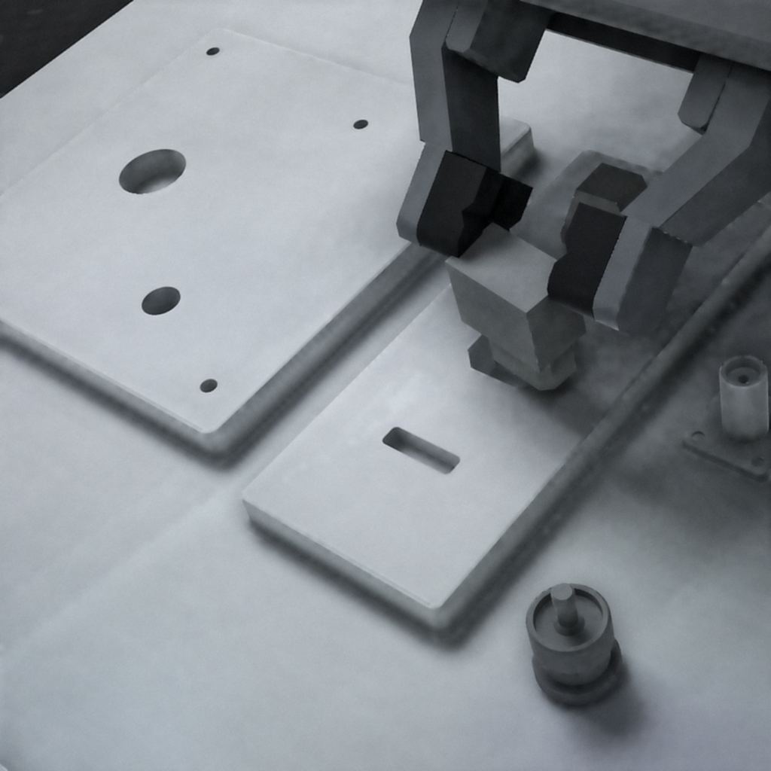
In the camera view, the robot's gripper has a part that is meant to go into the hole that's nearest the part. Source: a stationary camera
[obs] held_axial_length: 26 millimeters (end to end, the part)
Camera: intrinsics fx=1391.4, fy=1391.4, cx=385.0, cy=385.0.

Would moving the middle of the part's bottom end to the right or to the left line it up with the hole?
left

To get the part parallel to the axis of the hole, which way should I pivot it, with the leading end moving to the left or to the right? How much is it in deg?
left, 1.3 degrees

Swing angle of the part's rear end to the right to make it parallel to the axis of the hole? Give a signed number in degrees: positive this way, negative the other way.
1.3

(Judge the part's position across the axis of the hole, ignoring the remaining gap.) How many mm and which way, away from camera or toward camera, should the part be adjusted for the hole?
6 mm away from the camera.

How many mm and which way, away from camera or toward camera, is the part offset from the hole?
6 mm toward the camera.

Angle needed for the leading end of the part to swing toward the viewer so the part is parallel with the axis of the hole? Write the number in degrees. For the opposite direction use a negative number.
3.1
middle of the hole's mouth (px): [509, 360]
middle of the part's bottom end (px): [531, 362]
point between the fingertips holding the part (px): [515, 292]
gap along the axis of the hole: 4 mm
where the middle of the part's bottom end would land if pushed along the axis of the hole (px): [534, 377]
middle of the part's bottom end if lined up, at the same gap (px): [505, 345]
